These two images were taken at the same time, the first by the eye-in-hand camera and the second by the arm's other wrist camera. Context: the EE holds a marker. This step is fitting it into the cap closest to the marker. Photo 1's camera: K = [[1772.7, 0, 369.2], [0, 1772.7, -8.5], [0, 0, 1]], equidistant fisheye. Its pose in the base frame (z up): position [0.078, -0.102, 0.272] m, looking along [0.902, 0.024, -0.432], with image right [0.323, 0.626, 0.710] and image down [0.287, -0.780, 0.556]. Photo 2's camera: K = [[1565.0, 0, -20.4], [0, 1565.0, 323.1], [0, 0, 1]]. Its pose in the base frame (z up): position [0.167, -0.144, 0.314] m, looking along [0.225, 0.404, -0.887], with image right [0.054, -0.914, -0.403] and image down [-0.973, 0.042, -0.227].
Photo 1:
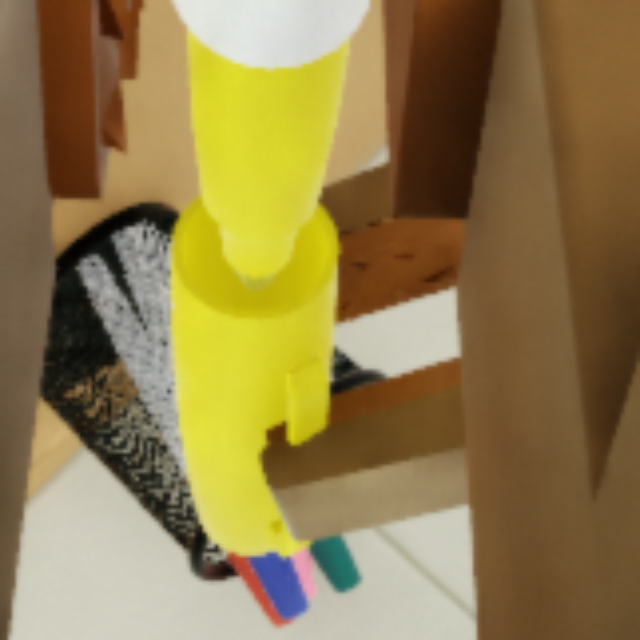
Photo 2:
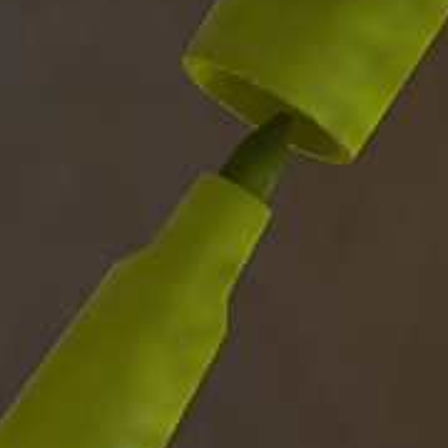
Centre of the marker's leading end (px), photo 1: [255, 286]
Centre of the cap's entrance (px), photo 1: [255, 246]
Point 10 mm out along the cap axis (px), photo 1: [256, 175]
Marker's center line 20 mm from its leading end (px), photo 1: [262, 141]
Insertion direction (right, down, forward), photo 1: [-0.06, 0.65, 0.76]
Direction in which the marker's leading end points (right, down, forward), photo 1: [-0.08, 0.63, 0.78]
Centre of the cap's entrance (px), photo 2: [265, 111]
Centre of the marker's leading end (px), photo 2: [286, 115]
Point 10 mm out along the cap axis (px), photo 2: [185, 238]
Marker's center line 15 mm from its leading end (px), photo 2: [162, 311]
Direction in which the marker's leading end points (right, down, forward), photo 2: [0.54, -0.84, 0.02]
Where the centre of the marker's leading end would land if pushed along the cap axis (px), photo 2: [288, 112]
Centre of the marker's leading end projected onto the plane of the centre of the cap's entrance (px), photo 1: [255, 287]
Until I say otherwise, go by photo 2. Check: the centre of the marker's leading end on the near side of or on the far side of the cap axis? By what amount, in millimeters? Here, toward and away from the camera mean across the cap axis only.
3.5 mm to the near side
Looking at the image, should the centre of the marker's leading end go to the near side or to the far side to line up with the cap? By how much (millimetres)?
3.5 mm to the far side
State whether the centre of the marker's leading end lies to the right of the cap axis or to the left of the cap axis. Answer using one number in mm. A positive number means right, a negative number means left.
1.3
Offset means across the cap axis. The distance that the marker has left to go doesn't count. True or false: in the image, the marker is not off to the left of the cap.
True
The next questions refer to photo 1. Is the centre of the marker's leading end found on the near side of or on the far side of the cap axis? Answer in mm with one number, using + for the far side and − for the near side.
-3.7
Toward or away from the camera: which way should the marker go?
Away from the camera
